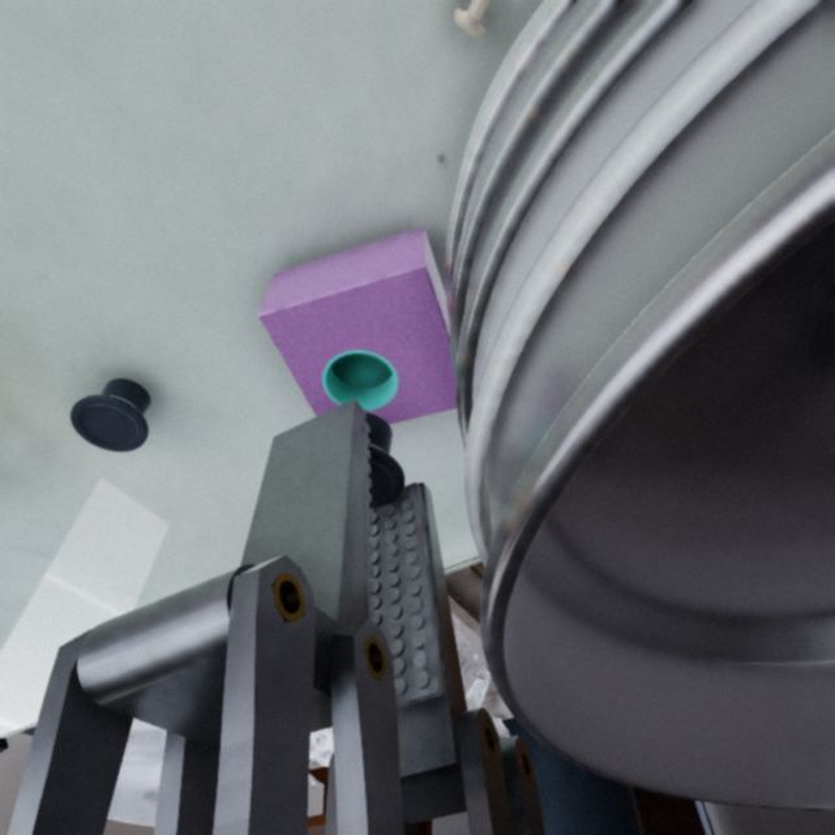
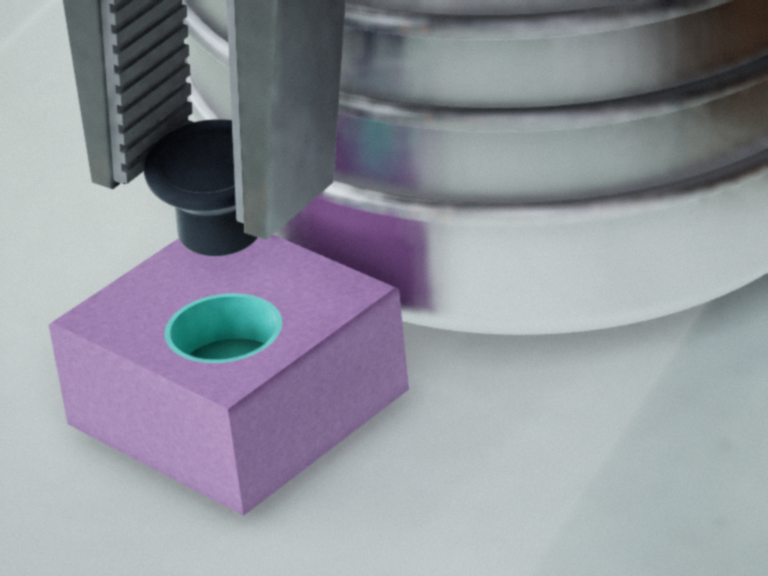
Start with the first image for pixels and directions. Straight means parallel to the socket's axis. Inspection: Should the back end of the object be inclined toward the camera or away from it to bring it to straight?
The back end should be inclined 6° toward the camera.
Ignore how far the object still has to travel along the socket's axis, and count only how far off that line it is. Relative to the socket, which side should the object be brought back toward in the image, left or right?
Left
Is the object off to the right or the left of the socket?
It's off to the right.
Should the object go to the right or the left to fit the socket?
It should go to the left.
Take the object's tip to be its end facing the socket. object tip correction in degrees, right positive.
-2
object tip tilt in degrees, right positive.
2
